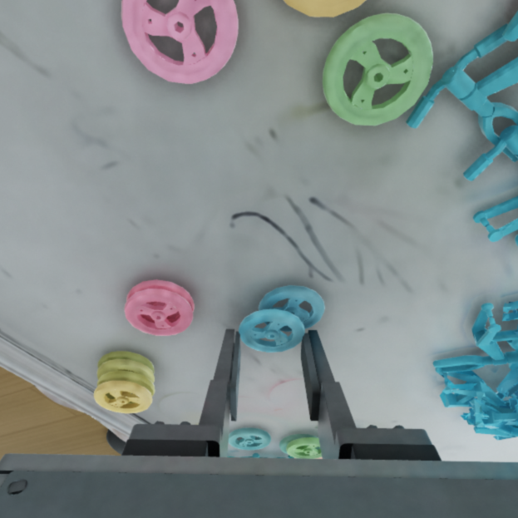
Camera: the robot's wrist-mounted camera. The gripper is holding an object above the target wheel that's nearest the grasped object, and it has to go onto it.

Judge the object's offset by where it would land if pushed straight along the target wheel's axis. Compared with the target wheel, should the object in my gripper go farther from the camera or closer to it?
It should go closer to the camera.

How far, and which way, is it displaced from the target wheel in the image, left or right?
9.6 mm left
